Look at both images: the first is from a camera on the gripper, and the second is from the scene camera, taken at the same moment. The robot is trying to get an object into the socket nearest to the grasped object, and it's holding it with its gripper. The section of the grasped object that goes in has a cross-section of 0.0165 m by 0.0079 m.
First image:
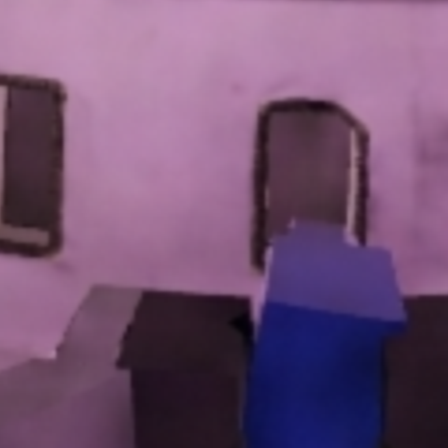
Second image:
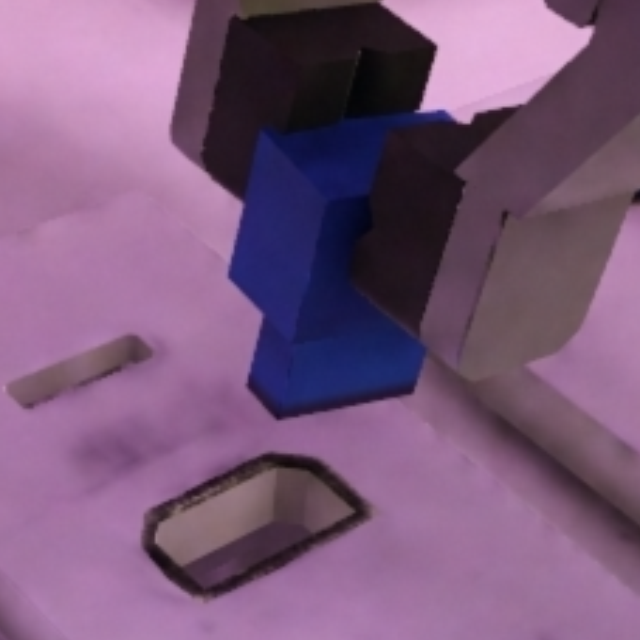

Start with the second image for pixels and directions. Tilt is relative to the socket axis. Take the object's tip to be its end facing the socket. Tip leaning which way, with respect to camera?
Toward the camera.
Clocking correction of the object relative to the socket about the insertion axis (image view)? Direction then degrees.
CCW 7 deg
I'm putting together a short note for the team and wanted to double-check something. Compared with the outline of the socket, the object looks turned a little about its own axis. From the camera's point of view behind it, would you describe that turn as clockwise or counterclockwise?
Clockwise
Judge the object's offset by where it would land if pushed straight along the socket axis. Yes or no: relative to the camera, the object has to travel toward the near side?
Yes
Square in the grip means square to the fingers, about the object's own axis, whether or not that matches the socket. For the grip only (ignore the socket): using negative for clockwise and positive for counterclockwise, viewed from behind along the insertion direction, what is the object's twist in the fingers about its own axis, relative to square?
-9°
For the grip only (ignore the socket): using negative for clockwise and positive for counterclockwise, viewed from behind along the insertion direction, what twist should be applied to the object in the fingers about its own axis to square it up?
9°
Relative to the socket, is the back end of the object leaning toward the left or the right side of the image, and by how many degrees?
Toward the right side, 8 degrees
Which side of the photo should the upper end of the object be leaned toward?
The left.
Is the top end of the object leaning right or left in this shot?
Right.
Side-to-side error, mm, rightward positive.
6.1 mm
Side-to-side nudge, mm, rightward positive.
-6.1 mm
